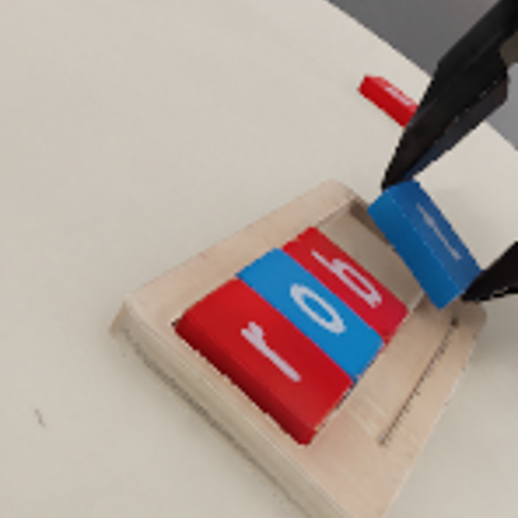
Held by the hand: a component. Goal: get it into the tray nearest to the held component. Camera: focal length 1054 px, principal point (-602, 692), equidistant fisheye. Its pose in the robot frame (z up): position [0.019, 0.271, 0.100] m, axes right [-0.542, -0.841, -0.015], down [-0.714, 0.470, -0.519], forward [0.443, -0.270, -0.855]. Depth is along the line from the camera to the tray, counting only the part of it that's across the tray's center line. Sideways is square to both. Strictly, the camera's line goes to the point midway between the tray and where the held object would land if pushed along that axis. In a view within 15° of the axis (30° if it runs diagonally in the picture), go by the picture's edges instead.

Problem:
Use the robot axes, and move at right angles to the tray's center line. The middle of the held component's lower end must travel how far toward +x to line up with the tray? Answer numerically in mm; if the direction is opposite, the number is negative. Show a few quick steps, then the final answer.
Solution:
Move toward the bottom of the picture ≈ -9.0 mm, along [-1.00, -0.05, 0.00]
Move away from the viewer ≈ -3.5 mm, along [0.05, -1.00, 0.00]
x: -9.0 × -1.0 + -3.5 × 0.05 = 8.8 mm
Answer: 8.8

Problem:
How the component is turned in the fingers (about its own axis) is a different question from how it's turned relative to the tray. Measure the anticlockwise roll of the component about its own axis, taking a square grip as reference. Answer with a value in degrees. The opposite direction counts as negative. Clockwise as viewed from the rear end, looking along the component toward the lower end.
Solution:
4

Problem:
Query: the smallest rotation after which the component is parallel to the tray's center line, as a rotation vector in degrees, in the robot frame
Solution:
[4, 13, 0]

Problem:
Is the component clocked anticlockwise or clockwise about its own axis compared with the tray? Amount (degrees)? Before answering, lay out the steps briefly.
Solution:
Across its lower end, its midline runs from (380, 202) to (451, 301)
Matched to the tray, that would run from (379, 203) to (453, 300)
So it's rolled about 5° clockwise
Answer: clockwise, 5°

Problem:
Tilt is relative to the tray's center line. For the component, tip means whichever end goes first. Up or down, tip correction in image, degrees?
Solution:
Down 13°

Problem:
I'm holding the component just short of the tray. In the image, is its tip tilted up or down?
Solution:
Up

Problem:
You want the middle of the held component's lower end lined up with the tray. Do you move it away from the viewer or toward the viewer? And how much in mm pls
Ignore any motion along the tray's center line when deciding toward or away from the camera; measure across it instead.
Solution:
Unclear from this view: somewhere between 16.0 mm toward and 0.0 mm. A closer look or another angle would help.

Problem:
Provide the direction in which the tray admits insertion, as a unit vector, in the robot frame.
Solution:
[0.00, 0.00, -1.00]

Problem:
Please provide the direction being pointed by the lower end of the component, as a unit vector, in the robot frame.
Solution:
[0.23, -0.06, -0.97]

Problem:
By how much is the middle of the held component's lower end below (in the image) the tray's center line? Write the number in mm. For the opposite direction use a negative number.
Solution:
9.0

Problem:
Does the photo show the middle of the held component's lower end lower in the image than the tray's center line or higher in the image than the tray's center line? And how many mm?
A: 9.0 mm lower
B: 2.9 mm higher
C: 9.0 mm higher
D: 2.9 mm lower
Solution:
A

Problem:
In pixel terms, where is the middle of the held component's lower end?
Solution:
(416, 251)

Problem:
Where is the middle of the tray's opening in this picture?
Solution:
(376, 254)

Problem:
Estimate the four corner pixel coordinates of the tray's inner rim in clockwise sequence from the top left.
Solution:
(299, 234), (353, 197), (439, 271), (402, 324)

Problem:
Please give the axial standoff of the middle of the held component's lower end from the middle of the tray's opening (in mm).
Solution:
7.8 mm

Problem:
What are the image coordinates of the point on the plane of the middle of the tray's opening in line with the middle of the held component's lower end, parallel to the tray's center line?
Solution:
(403, 272)

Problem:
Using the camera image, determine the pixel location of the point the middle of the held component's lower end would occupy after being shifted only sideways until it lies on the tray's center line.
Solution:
(389, 232)
